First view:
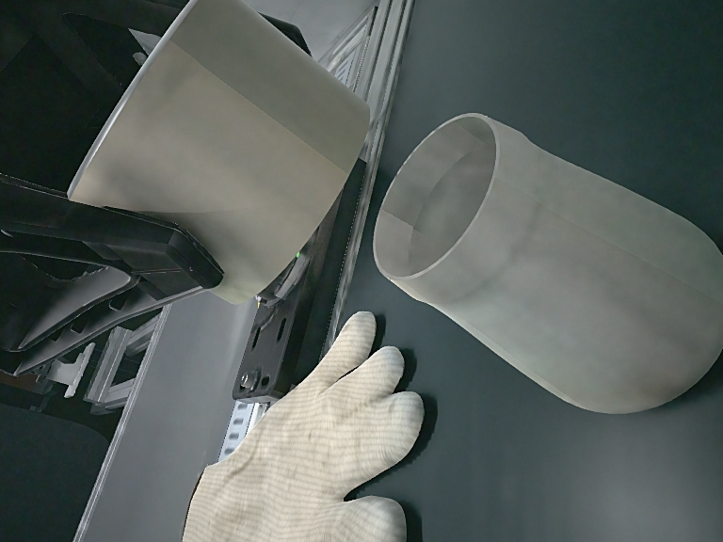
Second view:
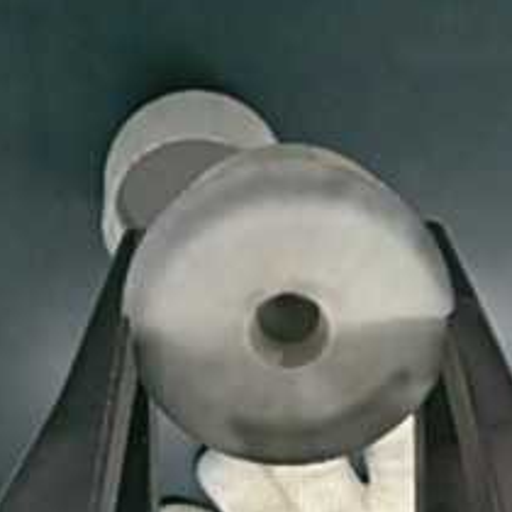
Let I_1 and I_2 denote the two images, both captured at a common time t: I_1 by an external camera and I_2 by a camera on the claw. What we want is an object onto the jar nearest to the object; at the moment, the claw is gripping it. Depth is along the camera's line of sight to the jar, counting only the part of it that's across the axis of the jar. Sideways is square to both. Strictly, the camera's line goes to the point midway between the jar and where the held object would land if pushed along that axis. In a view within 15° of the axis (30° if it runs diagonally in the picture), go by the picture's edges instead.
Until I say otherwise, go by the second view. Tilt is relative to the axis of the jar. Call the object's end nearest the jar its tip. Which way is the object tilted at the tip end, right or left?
Right
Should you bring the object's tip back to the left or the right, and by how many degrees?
The left, 7°
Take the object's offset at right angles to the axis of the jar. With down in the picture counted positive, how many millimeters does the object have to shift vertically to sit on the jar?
-1.5 mm
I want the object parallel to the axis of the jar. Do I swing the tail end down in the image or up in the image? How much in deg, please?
down, 1°
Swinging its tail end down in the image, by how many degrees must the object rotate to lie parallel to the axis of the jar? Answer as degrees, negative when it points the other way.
1
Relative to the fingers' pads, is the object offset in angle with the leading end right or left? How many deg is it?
right, 1°
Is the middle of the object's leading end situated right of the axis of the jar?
yes
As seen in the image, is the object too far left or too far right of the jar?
Too far right
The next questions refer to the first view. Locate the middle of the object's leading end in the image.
(292, 200)
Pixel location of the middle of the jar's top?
(429, 195)
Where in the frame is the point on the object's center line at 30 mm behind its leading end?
(162, 111)
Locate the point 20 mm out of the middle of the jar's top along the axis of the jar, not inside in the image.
(364, 156)
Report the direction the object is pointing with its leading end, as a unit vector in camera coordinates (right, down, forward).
[0.76, 0.50, 0.40]
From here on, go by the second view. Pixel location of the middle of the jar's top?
(195, 227)
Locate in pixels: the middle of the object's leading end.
(286, 267)
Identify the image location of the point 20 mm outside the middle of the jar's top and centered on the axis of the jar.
(194, 246)
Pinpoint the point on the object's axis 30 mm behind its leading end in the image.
(288, 317)
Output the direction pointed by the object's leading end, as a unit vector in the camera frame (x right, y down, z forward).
[-0.03, -0.06, 1.00]
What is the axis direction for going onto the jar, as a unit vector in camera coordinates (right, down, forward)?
[-0.16, -0.07, 0.98]
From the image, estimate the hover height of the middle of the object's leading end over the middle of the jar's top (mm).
33.0 mm
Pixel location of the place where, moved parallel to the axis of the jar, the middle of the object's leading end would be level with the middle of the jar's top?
(268, 231)
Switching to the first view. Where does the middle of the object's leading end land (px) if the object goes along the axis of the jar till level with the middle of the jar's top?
(412, 262)
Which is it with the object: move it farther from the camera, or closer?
Move it farther from the camera, 9.1 mm.
